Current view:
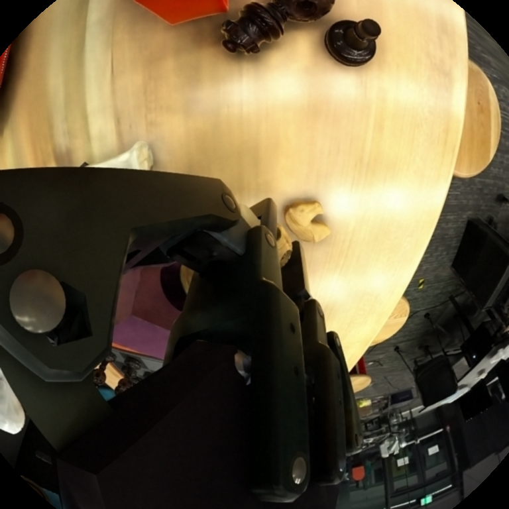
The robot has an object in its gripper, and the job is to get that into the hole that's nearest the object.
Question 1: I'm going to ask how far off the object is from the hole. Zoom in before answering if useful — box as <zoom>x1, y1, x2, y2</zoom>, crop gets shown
<zoom>90, 140, 330, 380</zoom>
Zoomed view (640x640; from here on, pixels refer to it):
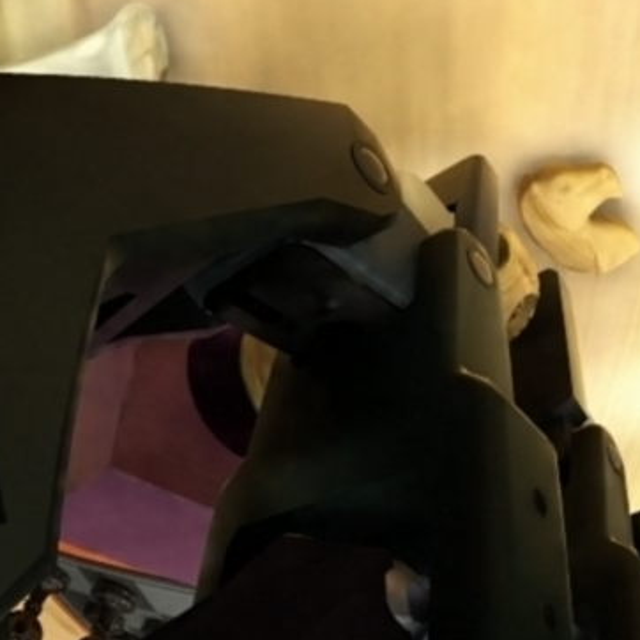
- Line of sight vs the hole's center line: 48.5 degrees
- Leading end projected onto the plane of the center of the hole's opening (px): (277, 393)
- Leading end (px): (289, 386)
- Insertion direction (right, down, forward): [-0.81, 0.45, 0.38]
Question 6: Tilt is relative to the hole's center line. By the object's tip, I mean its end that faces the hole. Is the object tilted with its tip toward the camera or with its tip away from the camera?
It's tilted 4.3° with its tip toward the camera.
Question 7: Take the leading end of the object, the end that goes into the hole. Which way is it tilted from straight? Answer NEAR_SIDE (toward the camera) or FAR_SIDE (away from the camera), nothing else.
NEAR_SIDE
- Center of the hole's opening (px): (254, 388)
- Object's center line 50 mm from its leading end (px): (495, 269)
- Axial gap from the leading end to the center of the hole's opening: 4.0 mm
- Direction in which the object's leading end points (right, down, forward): [-0.83, 0.47, 0.31]
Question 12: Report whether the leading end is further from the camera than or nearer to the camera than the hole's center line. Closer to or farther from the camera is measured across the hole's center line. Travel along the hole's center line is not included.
Further
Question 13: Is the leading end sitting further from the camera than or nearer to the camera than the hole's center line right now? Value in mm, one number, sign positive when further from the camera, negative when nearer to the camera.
5.5
